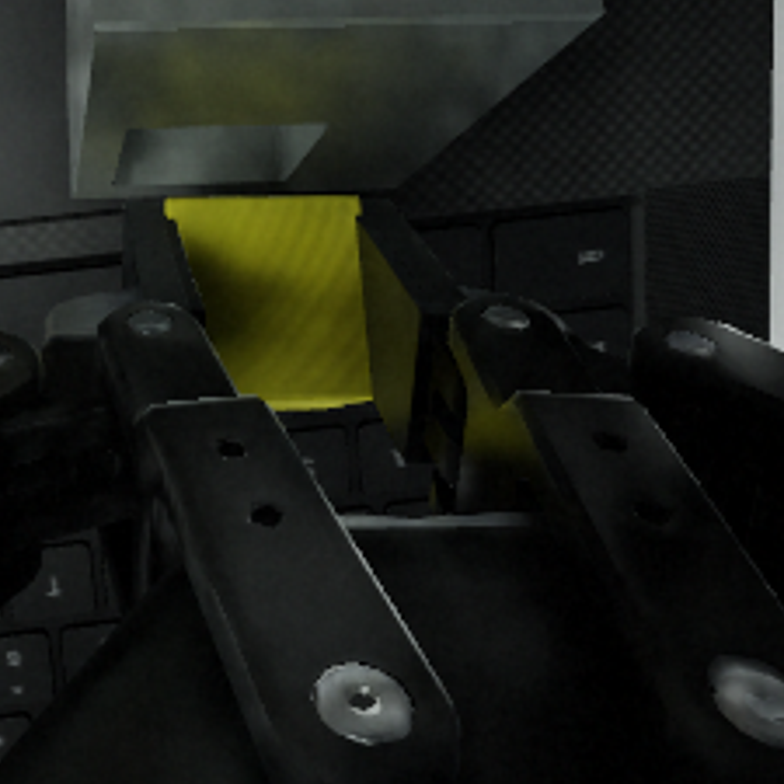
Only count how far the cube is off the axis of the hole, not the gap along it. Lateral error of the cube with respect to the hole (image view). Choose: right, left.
Right
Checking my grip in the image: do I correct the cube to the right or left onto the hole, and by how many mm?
Left, 4.3 mm
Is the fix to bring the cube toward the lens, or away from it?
Toward the lens, 5.1 mm.
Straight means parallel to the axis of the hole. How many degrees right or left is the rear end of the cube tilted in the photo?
2° left.
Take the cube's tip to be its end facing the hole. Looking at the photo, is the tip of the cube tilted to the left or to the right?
To the right.
